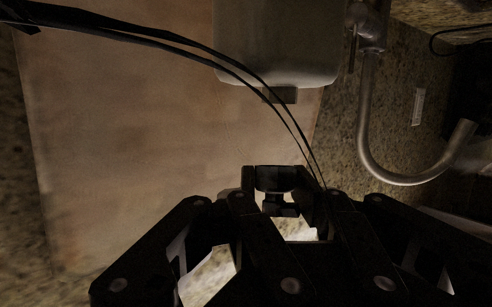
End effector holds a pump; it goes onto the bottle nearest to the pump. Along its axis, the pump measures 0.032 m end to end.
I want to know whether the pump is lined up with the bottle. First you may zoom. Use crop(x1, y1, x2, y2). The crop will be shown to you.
crop(170, 90, 350, 270)
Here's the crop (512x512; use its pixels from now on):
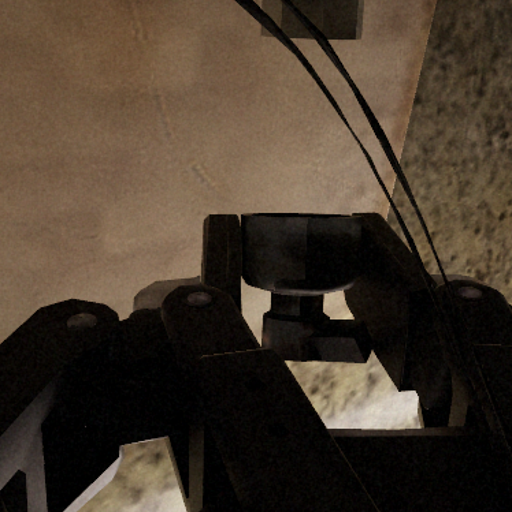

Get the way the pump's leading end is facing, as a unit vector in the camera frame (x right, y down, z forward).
[0.04, -1.00, -0.03]

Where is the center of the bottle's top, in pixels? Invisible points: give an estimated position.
(311, 37)

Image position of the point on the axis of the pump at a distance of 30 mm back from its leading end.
(294, 352)

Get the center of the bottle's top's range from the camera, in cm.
15.2 cm

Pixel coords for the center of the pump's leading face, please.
(300, 212)

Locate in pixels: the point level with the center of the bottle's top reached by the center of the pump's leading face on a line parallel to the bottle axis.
(311, 36)

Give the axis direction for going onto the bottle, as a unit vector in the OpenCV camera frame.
[0.03, -0.97, -0.22]

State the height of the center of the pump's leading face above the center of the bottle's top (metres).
0.0370 m

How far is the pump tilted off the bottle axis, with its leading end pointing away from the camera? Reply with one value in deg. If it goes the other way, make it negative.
+11
